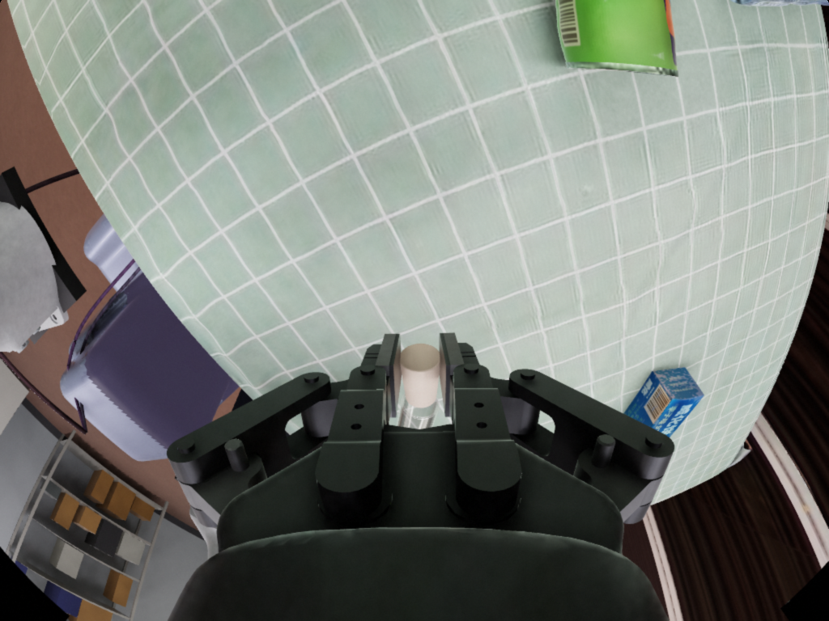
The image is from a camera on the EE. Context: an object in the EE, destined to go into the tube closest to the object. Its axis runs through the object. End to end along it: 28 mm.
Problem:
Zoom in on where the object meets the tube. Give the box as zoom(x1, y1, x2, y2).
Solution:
zoom(360, 350, 460, 450)
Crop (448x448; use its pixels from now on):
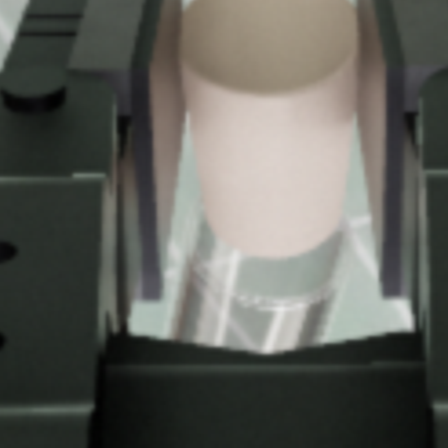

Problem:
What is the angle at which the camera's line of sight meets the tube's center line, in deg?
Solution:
39

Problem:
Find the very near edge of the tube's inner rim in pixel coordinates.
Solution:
(255, 293)

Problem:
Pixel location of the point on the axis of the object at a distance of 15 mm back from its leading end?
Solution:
(271, 116)

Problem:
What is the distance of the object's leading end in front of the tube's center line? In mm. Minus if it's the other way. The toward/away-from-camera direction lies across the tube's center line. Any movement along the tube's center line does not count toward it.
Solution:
-1.5

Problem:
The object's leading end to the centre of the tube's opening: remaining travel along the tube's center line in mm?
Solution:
3.0 mm

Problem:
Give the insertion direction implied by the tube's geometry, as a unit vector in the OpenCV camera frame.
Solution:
[-0.15, 0.79, 0.60]

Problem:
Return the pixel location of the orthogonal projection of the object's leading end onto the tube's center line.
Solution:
(275, 218)

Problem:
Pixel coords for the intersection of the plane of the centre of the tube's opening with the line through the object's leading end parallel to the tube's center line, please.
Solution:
(269, 223)

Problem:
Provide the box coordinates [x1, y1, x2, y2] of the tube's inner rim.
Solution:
[195, 176, 346, 296]

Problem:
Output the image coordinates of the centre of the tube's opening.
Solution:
(271, 234)

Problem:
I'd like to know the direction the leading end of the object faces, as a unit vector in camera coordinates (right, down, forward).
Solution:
[0.03, 0.81, 0.59]

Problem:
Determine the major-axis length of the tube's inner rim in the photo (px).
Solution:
152

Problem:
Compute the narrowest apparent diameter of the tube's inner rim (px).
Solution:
116

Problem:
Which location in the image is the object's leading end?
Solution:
(273, 207)

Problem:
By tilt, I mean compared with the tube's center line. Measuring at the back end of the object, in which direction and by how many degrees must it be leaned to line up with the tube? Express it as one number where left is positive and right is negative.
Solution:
-10°

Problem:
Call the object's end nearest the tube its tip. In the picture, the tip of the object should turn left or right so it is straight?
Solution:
left
